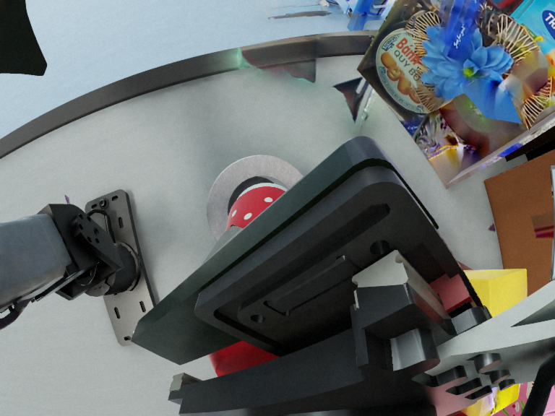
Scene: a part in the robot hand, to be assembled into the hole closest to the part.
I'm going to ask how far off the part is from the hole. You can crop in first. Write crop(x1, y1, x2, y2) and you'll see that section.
crop(190, 150, 330, 290)
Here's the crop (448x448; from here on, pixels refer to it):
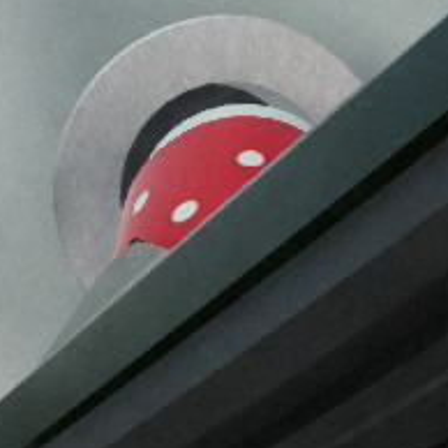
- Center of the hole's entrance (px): (231, 192)
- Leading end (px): (243, 198)
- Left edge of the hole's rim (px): (119, 195)
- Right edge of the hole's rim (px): (338, 190)
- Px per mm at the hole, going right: 3.7
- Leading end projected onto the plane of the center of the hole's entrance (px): (234, 192)
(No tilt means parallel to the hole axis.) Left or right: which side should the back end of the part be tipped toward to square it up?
Right
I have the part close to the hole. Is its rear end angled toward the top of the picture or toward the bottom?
Bottom
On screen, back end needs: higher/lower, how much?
Higher, 25°
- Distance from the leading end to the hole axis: 1 mm
